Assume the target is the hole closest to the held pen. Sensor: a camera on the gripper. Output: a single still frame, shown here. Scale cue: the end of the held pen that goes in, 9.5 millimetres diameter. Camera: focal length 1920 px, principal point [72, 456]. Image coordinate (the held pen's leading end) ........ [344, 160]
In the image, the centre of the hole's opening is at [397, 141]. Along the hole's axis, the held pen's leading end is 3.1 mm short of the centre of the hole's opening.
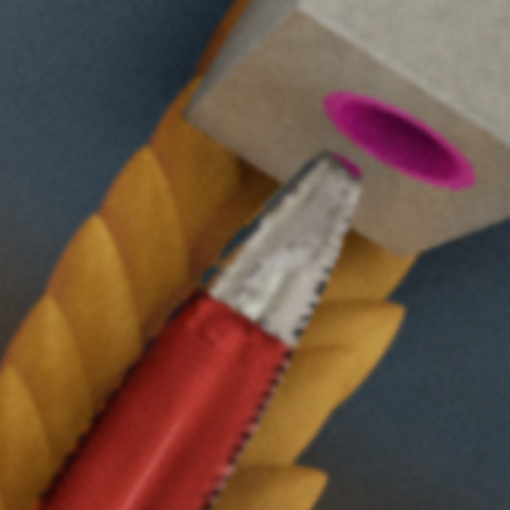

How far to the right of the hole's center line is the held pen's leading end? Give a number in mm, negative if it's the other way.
-3.0
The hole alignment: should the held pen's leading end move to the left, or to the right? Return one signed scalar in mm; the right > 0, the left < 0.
3.0
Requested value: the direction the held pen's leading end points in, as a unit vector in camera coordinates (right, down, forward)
[0.53, -0.84, -0.09]
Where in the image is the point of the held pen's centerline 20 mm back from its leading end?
[213, 365]
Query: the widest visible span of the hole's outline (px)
140 px
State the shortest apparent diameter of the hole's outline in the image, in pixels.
44 px
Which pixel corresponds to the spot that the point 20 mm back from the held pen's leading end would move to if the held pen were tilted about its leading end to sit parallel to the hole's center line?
[222, 367]
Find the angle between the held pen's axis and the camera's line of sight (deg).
83.8 degrees
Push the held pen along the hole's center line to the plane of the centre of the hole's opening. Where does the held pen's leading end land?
[363, 128]
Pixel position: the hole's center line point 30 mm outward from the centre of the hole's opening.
[213, 455]
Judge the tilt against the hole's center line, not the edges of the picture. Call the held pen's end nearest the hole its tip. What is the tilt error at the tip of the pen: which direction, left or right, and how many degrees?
Right, 2.2°
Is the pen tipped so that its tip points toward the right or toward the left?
Its tip points toward the right.
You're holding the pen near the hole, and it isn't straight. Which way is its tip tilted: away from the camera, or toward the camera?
toward
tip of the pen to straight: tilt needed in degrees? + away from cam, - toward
+10.7°
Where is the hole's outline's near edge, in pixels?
[410, 121]
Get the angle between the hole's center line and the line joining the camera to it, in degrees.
71.8 degrees
